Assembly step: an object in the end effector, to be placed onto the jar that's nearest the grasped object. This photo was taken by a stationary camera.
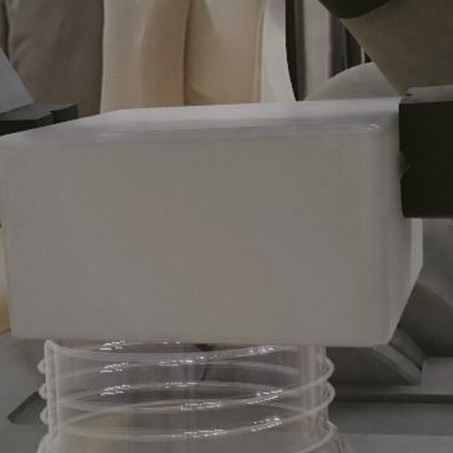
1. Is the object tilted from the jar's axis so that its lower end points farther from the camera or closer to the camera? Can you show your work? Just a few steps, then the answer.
If it were straight, the object would be seen about 83° from end-on
It's seen about 77° from end-on
Its top leans 83 - 77 = 6° closer to the camera, so its lower end points farther from the camera
=> farther
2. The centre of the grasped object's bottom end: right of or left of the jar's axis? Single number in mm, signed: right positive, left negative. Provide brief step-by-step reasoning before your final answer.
Lower end at [234, 298], jar at [183, 330]
Gap along the axis ≈ 3.4 mm
Pushed straight on, it lands at [235, 319]
Its miss has a component of 52.0 px right
Scale that way ≈ 6.33 px/mm
Offset = 52.0 / 6.33 = 8.2 mm
=> 8.2
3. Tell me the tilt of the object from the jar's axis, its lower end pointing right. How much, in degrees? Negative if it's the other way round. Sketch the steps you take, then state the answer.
Lower end at [234, 298]
20 mm back along its center line: [228, 175]
If it were straight, that would be at [229, 174]
The difference has a component of 1.5 px left
At about 6.27 px/mm, that's 1.5 / 6.27 = 0.2 mm
Its top leans asin(0.2 / 20) = 1° that way, so its lower end points right
=> 1
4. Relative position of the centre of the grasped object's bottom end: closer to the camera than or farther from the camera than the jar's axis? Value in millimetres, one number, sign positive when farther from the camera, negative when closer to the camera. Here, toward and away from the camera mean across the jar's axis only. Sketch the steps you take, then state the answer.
Lower end at [234, 298], jar at [183, 330]
Gap along the axis ≈ 3.4 mm
Pushed straight on, it lands at [235, 319]
Its miss has a component of 9.0 px farther from the camera
Scale that way ≈ 0.92 px/mm
Offset = 9.0 / 0.92 = 9.8 mm
=> 9.8
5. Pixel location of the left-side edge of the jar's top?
[42, 335]
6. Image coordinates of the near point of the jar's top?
[180, 354]
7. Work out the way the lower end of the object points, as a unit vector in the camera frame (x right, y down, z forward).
[0.06, 0.98, 0.18]
